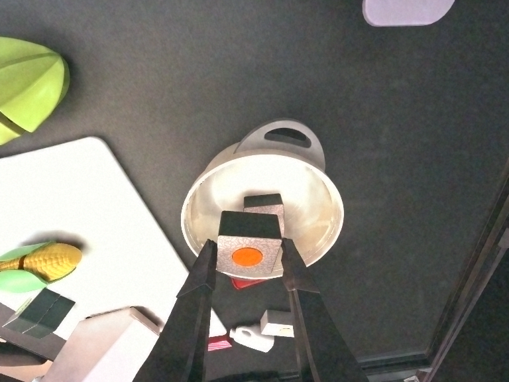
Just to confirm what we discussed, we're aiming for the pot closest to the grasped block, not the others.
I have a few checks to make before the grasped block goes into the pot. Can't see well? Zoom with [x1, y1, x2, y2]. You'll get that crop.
[80, 70, 380, 370]
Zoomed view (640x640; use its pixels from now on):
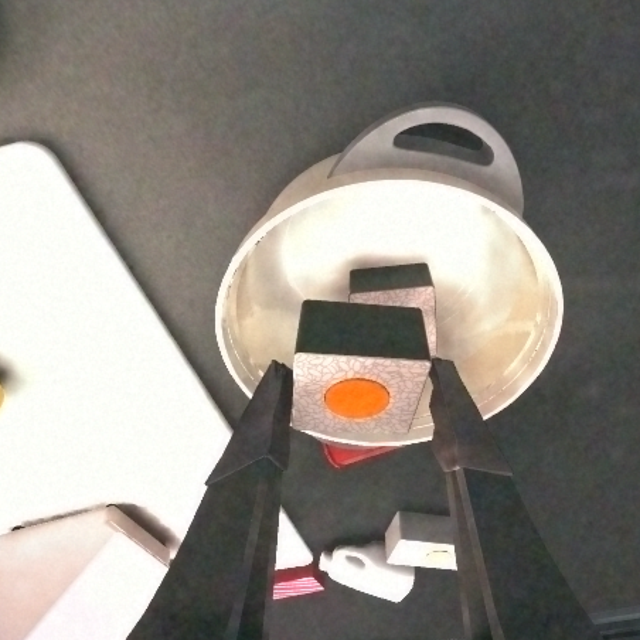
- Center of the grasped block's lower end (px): [357, 341]
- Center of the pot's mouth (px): [390, 341]
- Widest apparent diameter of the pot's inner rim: 336 px
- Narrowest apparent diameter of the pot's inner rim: 253 px
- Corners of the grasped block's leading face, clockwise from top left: [302, 296], [423, 305], [402, 378], [299, 373]
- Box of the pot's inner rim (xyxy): [222, 186, 557, 443]
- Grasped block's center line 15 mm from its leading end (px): [357, 380]
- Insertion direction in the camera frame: [-0.03, -0.53, 0.85]
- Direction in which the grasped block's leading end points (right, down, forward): [-0.03, -0.61, 0.79]
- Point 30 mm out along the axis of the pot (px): [398, 416]
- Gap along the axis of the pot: 3.3 mm
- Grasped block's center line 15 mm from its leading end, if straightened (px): [357, 377]
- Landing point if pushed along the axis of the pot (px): [357, 334]
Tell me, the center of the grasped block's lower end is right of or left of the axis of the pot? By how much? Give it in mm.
11.1 mm left
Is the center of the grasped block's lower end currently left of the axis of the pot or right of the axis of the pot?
Left
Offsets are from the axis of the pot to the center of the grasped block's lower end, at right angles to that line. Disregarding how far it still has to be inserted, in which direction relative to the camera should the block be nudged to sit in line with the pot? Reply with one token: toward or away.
away
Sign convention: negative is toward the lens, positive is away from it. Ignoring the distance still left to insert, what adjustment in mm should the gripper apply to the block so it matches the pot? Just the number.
3.8
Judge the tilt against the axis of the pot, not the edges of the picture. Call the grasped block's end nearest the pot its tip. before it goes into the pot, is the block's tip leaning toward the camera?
yes
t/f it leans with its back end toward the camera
false
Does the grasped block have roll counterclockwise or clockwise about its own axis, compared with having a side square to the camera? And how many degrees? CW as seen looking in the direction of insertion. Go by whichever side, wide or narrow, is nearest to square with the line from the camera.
6 degrees clockwise
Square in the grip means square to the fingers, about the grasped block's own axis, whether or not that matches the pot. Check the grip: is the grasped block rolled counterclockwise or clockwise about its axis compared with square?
Clockwise
